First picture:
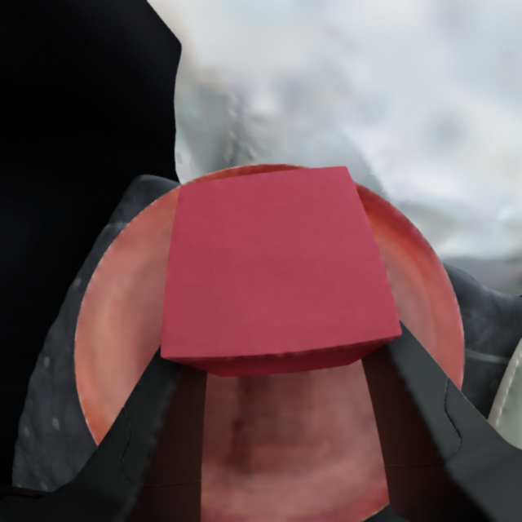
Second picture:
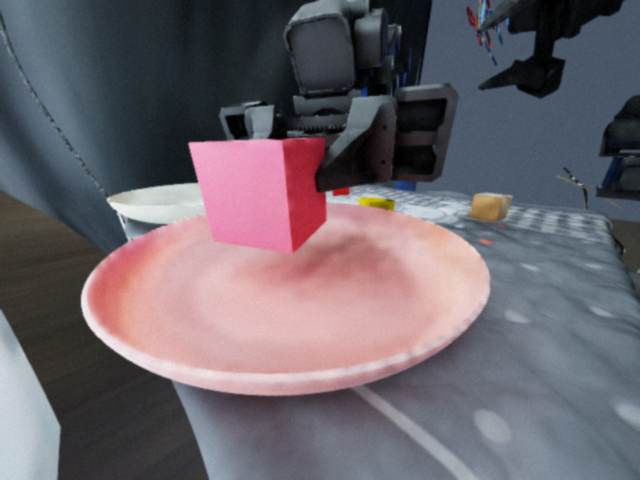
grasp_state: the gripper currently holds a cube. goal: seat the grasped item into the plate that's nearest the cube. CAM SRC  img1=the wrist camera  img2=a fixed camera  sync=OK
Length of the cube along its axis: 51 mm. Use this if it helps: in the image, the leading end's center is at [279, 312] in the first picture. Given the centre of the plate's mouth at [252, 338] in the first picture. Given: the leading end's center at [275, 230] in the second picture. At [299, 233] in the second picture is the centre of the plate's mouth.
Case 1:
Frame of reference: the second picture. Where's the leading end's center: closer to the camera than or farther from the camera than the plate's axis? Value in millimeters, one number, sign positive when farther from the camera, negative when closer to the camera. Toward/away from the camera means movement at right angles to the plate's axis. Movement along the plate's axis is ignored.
-1.9
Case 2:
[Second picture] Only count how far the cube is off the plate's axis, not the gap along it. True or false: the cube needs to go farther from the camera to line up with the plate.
True
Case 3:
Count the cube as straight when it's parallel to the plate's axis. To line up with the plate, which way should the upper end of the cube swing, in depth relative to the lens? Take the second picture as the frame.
Away from the lens
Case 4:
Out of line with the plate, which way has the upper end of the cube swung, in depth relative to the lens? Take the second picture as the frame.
Toward the lens
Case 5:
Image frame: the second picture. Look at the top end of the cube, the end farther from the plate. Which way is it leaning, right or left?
Left
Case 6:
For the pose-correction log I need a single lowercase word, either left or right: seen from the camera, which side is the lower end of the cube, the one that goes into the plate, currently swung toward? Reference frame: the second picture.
right
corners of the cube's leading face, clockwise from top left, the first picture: [219, 265], [329, 253], [349, 364], [220, 377]
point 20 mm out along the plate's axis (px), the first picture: [243, 330]
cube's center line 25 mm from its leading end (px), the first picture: [276, 288]
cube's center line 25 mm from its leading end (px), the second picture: [270, 189]
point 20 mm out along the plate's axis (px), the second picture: [298, 202]
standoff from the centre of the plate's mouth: 3.5 mm
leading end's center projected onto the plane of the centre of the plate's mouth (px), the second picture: [275, 235]
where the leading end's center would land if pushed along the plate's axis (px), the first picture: [279, 314]
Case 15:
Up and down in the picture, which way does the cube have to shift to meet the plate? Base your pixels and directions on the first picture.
Down
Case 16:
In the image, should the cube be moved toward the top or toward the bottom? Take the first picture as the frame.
Bottom
